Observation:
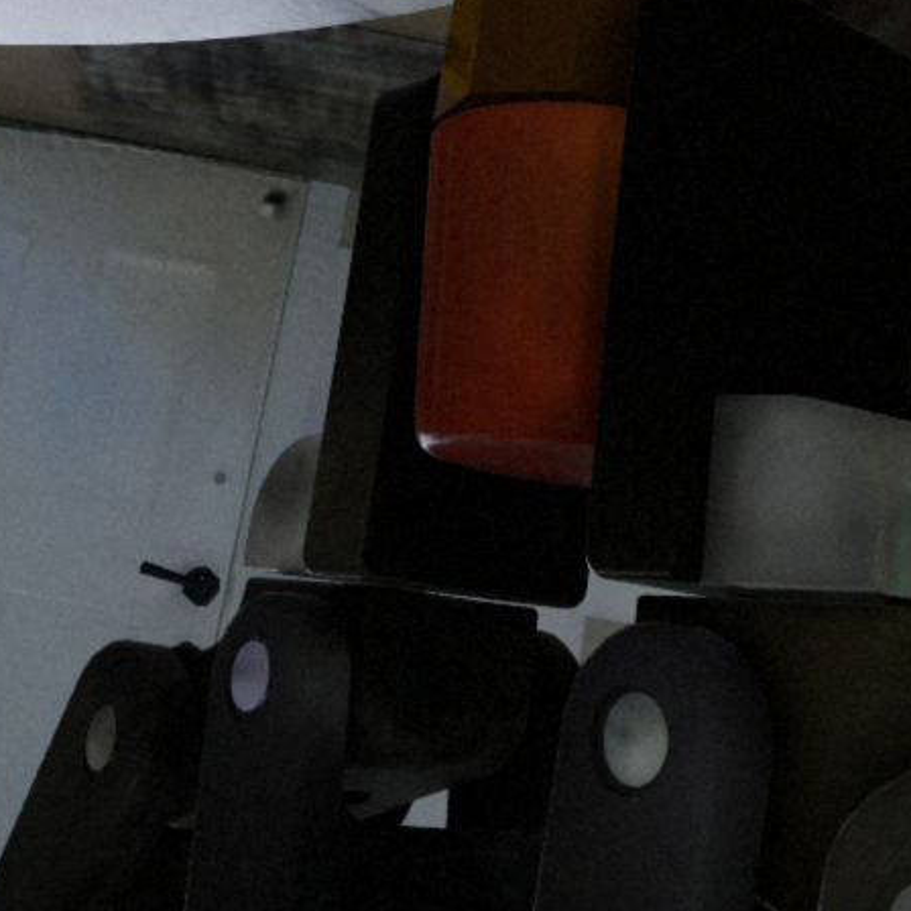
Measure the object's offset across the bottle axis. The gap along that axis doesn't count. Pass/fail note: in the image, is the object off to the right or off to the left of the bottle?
Off to the right

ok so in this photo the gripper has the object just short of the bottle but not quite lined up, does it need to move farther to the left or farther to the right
farther to the left

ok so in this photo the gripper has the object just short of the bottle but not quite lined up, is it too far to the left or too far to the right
too far to the right

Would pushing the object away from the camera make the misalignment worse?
Yes

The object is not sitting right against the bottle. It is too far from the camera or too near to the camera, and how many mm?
Too far from the camera, by 0.9 mm.

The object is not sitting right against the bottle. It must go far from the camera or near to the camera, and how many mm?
Near to the camera, by 0.9 mm.
